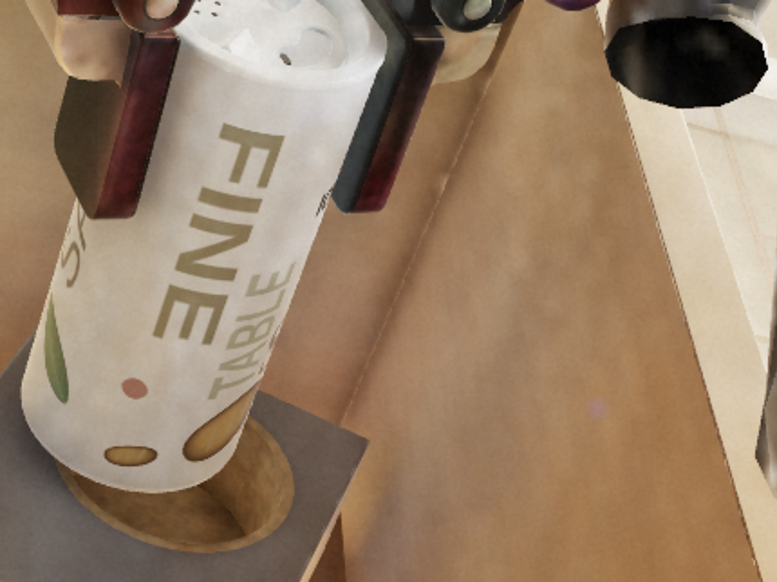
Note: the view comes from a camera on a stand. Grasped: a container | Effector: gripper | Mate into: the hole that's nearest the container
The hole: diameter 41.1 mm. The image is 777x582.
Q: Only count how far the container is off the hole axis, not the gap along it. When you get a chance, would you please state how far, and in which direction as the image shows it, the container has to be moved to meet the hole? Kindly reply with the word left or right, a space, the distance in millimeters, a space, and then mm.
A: right 10.7 mm

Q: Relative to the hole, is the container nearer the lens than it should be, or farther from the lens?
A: Farther

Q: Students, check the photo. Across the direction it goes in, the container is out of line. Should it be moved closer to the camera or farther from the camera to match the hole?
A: Closer

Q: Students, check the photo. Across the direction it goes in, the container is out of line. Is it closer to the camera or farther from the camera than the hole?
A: Farther
